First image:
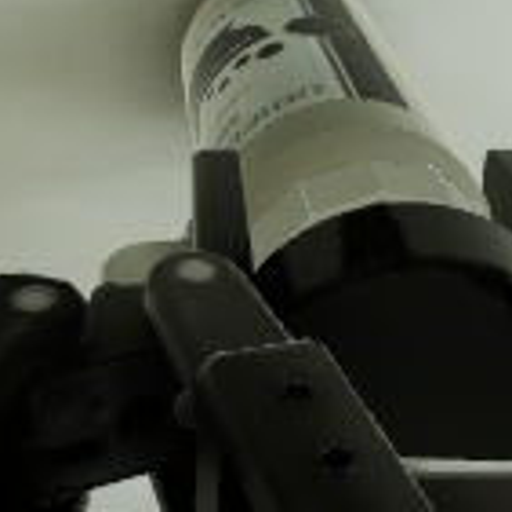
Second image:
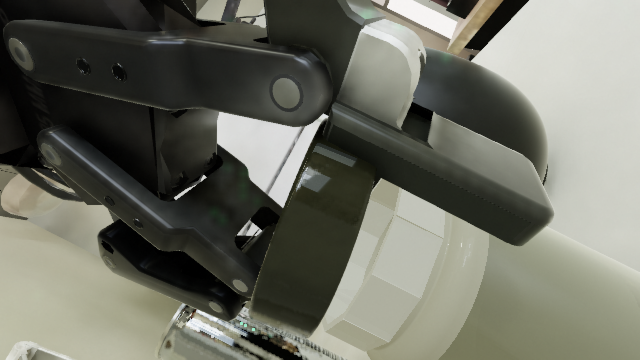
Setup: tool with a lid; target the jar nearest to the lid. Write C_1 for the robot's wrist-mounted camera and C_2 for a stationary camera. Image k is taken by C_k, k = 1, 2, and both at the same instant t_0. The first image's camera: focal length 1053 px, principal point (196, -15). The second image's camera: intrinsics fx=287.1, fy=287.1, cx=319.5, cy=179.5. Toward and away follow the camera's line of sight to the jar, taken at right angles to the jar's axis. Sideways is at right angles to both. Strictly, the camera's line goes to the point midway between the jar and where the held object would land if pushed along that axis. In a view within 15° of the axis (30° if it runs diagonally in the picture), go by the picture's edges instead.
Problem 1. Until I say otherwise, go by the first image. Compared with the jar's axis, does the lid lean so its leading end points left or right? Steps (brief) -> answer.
Leading end at (392, 336)
10 mm back along its center line: (407, 392)
If it were straight, that would be at (413, 388)
The difference has a component of 7.2 px left
At about 7.86 px/mm, that's 7.2 / 7.86 = 0.9 mm
Its tail end leans asin(0.9 / 10) = 5° that way, so its leading end points right
Answer: right

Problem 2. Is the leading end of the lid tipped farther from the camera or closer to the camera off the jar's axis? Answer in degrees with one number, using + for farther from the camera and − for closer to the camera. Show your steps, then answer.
Leading end at (392, 336)
10 mm back along its center line: (407, 392)
If it were straight, that would be at (413, 388)
The difference has a component of 2.4 px farther from the camera
At about 6.16 px/mm, that's 2.4 / 6.16 = 0.4 mm
Its tail end leans asin(0.4 / 10) = 2° that way, so its leading end points closer to the camera
Answer: -2

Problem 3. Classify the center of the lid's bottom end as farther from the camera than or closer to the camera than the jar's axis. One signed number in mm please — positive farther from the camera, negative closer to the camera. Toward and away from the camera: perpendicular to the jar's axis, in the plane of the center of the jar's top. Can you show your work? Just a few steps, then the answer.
The first image: leading end at (392, 336), jar at (380, 311)
The second image: leading end at (339, 230), jar at (358, 241)
Let g be the gap along the axis, d the offset away from the first image's camera, and s the offset to the right in the first image
s ≈ 0.3 mm
In the first image it looks 3.5 mm out along the axis: 0.65 g + 0.76 d = 3.5
In the second image it looks 4.9 mm out along the axis: 0.98 g - 0.19 d - 0.07 s = 4.9
Solving: g = 5.1 mm, d = 0.3 mm
Answer: 0.3
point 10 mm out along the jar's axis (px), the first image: (399, 360)
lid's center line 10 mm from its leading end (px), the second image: (297, 215)
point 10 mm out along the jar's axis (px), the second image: (318, 221)
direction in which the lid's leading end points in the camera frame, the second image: [0.94, 0.35, 0.01]
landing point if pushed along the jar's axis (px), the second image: (359, 241)
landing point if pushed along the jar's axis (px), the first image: (382, 312)
